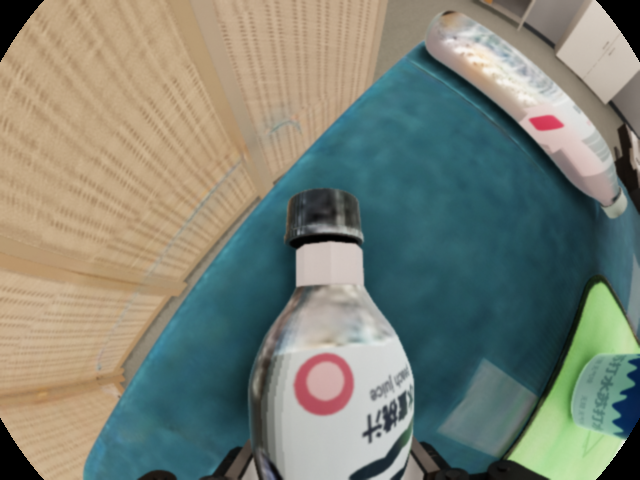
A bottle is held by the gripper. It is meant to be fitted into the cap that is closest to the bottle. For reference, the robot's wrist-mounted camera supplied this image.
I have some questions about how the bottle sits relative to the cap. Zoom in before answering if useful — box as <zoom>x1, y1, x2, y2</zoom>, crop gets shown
<zoom>200, 150, 490, 440</zoom>
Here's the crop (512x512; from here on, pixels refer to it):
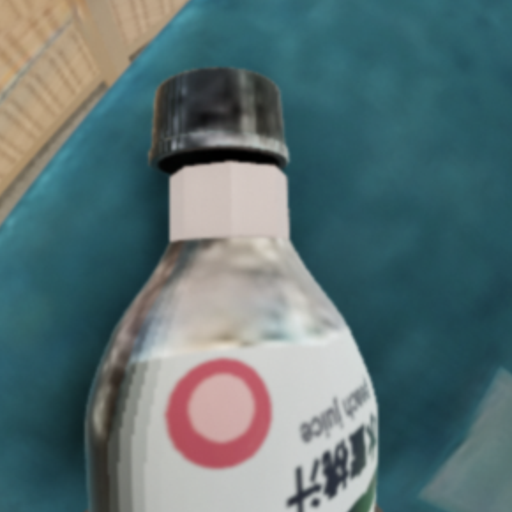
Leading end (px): (228, 176)
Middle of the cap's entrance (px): (218, 166)
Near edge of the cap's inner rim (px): (217, 148)
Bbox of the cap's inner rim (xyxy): [157, 148, 280, 179]
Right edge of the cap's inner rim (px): (280, 164)
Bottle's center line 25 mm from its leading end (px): (230, 281)
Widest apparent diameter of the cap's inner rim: 123 px
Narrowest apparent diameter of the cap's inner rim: 31 px
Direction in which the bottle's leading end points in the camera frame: [-0.01, -0.96, 0.27]
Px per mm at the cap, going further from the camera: 1.1
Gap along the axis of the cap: 2.5 mm
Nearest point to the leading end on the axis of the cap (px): (218, 175)
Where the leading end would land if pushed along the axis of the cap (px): (228, 166)
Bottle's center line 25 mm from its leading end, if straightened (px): (230, 281)
